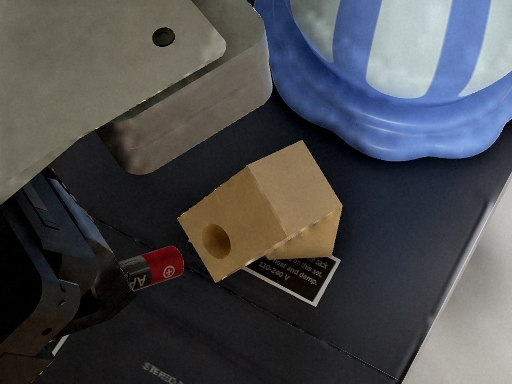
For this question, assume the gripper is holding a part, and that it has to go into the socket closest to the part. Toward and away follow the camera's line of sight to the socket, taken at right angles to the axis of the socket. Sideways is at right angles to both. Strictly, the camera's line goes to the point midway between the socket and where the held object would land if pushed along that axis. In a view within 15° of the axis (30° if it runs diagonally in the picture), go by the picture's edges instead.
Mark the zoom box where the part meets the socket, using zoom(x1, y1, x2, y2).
zoom(110, 170, 270, 330)
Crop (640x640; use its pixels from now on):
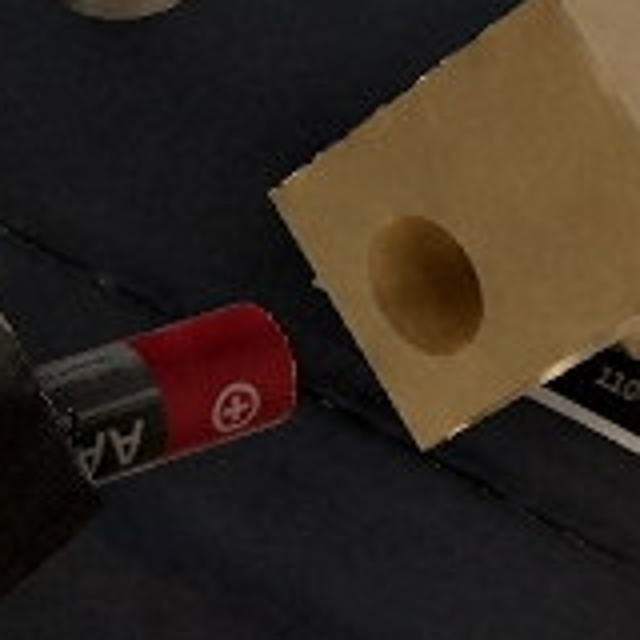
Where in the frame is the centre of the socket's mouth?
(425, 285)
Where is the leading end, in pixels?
(276, 357)
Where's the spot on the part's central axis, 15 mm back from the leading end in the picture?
(119, 409)
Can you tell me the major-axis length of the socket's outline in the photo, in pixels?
151 px
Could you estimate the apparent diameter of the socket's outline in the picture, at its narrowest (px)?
102 px
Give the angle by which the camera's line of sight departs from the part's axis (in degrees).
61 degrees
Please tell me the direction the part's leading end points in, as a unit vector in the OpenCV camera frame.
[0.79, -0.24, 0.56]
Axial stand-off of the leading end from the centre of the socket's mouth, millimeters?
18.6 mm
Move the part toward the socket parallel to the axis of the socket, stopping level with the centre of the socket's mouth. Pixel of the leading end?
(425, 279)
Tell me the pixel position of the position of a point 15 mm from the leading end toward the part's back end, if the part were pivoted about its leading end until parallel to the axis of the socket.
(147, 424)
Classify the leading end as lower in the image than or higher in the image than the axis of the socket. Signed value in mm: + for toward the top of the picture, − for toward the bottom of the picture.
0.5
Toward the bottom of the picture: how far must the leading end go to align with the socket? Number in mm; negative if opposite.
0.5
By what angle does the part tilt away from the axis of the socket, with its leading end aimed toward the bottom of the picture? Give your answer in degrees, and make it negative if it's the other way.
8
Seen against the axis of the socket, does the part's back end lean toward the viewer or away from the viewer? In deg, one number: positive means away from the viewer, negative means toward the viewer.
11
